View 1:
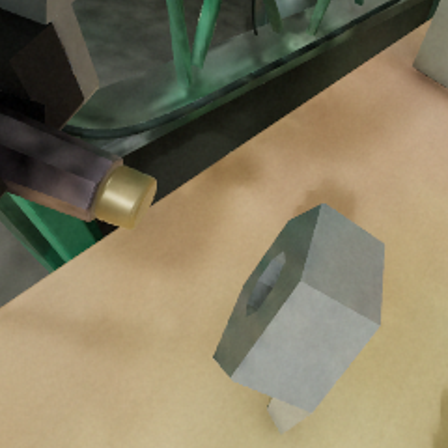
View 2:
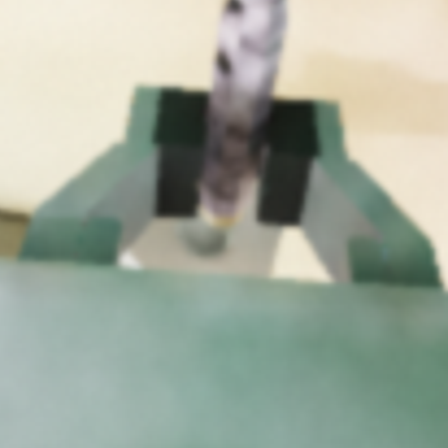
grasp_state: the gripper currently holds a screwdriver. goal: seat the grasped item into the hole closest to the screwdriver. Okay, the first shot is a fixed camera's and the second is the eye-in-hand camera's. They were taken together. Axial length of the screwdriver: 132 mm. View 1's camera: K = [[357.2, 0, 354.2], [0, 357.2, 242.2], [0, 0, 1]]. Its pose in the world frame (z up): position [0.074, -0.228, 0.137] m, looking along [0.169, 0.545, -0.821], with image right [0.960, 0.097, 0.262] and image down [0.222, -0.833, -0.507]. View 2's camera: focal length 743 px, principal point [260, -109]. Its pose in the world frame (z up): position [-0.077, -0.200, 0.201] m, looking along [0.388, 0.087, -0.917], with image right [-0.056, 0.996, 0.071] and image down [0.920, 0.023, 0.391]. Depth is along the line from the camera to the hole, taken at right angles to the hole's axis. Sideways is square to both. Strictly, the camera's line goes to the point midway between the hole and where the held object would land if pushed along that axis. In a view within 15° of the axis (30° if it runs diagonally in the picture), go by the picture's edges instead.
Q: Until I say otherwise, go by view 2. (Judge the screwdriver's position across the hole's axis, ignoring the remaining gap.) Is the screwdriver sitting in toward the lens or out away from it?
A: in
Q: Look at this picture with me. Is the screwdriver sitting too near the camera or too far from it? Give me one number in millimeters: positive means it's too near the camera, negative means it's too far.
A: +6.5 mm
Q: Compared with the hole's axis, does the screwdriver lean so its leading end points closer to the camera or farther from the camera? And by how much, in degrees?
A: Closer, 3°
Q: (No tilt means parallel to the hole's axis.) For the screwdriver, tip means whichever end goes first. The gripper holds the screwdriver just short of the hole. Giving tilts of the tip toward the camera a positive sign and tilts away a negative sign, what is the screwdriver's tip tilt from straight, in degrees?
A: +3°
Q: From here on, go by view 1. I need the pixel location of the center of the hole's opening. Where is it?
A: [265, 283]
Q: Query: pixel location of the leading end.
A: [146, 205]
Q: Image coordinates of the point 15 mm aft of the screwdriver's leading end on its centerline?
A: [45, 165]
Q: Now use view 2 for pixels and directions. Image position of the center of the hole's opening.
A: [205, 225]
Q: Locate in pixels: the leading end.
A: [221, 207]
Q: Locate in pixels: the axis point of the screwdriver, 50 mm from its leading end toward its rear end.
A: [246, 58]
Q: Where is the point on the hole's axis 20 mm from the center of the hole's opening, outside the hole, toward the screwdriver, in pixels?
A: [220, 190]
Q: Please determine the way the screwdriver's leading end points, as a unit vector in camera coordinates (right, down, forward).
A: [-0.12, 0.78, 0.61]
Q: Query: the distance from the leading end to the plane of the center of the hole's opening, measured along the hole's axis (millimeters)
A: 26.4 mm
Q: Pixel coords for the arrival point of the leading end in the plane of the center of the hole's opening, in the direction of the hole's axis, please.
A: [201, 252]
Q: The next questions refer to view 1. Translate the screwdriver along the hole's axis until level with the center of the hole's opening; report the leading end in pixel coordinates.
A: [276, 277]
